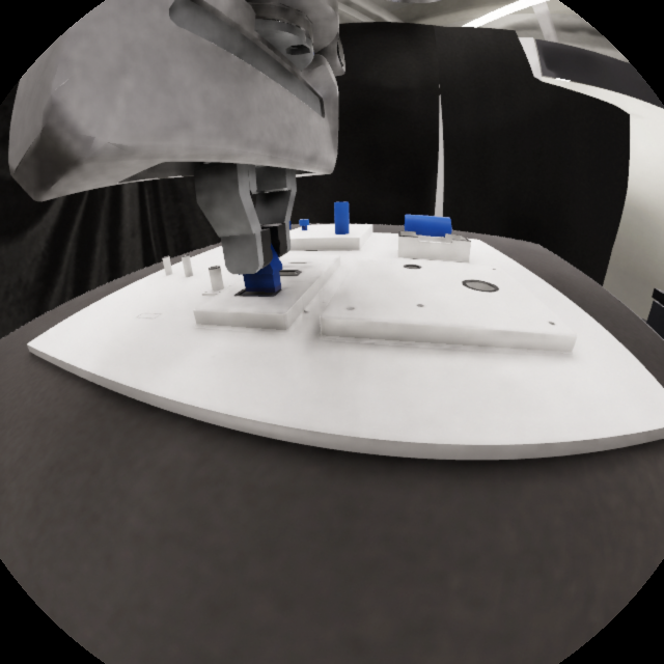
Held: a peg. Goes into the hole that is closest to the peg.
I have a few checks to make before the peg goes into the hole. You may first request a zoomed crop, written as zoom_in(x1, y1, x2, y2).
zoom_in(220, 240, 330, 350)
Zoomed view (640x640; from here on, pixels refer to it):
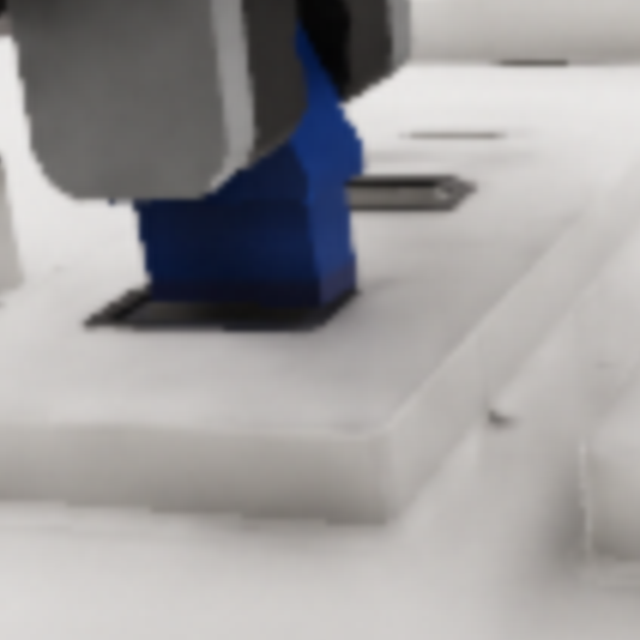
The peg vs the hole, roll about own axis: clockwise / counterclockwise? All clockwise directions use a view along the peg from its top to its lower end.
Clockwise
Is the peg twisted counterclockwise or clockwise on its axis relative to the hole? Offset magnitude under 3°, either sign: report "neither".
Clockwise
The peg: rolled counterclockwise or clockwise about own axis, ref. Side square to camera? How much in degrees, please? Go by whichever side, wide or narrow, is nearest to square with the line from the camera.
Clockwise, 35.5°
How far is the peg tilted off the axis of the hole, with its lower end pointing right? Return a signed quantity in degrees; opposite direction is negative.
1.8
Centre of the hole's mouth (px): (218, 307)
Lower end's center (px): (253, 291)
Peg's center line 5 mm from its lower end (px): (244, 238)
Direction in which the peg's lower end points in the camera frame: [0.08, 0.88, 0.46]
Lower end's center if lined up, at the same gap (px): (217, 298)
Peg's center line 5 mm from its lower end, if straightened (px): (246, 238)
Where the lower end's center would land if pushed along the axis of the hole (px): (254, 300)
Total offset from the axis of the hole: 0.0033 m
